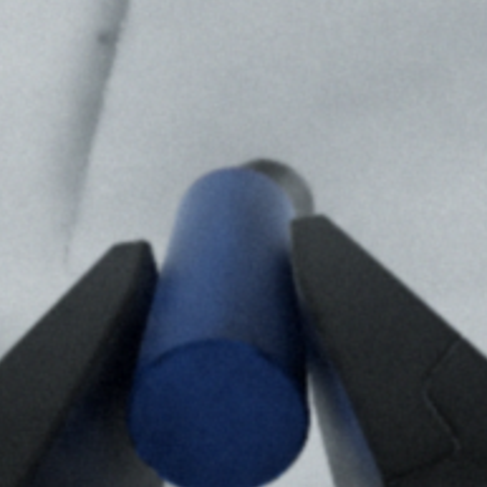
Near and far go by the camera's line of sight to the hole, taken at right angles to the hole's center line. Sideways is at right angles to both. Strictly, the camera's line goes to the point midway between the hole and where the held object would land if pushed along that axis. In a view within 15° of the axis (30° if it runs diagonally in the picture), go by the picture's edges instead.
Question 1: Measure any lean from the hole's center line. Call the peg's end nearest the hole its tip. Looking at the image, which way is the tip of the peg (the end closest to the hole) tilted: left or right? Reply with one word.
left

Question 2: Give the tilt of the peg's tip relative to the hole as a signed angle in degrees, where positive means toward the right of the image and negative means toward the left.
-7.8°

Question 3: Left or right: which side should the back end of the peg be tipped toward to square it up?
Left

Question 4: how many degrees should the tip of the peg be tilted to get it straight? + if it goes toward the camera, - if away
+3.8°

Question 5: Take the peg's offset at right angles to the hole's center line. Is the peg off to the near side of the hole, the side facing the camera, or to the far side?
near

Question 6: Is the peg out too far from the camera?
No

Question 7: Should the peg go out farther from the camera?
Yes
